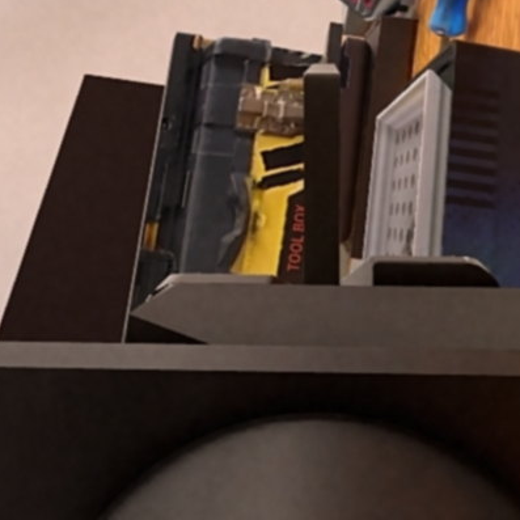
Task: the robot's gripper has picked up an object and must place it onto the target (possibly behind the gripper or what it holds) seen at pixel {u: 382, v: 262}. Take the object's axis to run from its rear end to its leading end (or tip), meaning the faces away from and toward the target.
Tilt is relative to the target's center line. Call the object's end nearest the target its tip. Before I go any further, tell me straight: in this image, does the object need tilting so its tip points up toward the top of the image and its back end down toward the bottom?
No

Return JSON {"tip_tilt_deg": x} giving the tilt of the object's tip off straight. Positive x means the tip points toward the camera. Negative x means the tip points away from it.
{"tip_tilt_deg": 6.6}

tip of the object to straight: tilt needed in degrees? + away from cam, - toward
+6.6°

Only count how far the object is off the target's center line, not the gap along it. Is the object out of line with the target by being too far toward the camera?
Yes

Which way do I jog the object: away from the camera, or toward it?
away
